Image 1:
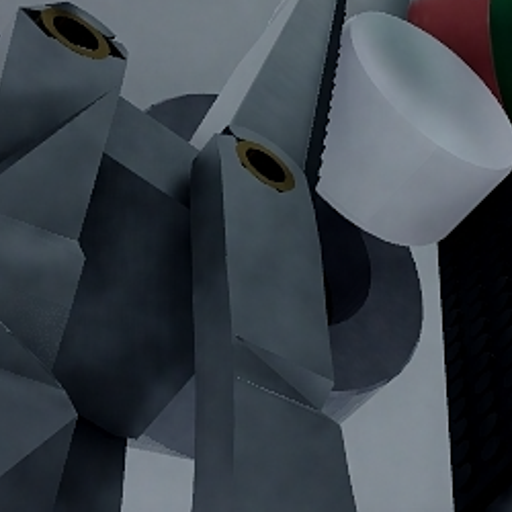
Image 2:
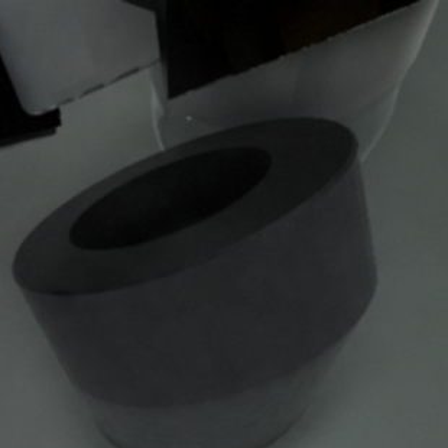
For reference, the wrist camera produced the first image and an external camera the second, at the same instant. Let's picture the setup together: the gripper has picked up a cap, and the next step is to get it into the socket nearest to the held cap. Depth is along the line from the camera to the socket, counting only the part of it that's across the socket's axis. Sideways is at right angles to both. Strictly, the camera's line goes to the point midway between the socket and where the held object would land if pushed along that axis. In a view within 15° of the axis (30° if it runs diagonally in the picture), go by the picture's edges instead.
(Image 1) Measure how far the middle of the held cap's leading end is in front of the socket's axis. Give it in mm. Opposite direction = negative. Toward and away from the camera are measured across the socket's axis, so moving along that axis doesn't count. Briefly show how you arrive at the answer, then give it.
Image 1: leading end at (362, 168), socket at (282, 231)
Image 2: leading end at (125, 75), socket at (162, 195)
Let g be the gap along the axis, d the offset away from image 1's camera, and s the offset to the right in image 1
s ≈ 2.1 mm
In image 1 it looks 15.4 mm out along the axis: 0.79 g + 0.61 d = 15.4
In image 2 it looks 0.7 mm across the axis (right is positive): 0.53 d + 0.85 s = 0.7
Solving: g = 21.1 mm, d = -2.0 mm
Final answer: +2.0
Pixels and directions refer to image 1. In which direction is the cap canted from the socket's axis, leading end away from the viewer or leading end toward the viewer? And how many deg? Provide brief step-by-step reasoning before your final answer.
If it were straight, the cap would be seen about 58° from end-on
It's seen about 63° from end-on
Its back end leans 63 - 58 = 5° away from the viewer, so its leading end points toward the viewer
Final answer: toward, 5 degrees
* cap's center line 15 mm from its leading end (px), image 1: (422, 103)
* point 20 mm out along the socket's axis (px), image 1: (354, 157)
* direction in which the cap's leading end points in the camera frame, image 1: [-0.64, 0.67, 0.37]
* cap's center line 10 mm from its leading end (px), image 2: (103, 4)
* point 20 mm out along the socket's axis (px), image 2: (122, 80)
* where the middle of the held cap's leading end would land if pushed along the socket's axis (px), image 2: (168, 198)
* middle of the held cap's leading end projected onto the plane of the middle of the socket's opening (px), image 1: (286, 245)
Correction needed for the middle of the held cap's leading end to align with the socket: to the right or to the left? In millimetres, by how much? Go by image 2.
left, 0.7 mm
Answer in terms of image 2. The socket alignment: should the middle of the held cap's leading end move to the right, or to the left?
left
